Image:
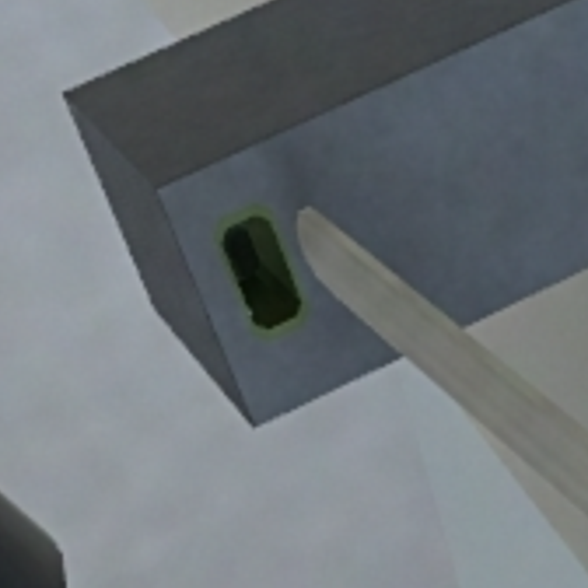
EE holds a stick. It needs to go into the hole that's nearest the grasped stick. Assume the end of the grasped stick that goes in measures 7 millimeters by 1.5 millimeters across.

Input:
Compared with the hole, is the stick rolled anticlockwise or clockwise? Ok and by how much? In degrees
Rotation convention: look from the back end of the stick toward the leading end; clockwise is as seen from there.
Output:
clockwise, 4 degrees
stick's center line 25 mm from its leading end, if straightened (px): (408, 328)
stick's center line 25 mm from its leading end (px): (412, 326)
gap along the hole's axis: 5 mm
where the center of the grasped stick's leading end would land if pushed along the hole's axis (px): (291, 223)

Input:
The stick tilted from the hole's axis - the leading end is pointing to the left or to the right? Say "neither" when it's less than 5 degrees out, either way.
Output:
neither

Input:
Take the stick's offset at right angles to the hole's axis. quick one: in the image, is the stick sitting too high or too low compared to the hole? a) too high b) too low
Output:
a

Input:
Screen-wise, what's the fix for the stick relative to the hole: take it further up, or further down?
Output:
Take it further down on the screen.
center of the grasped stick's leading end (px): (307, 237)
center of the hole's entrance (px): (262, 273)
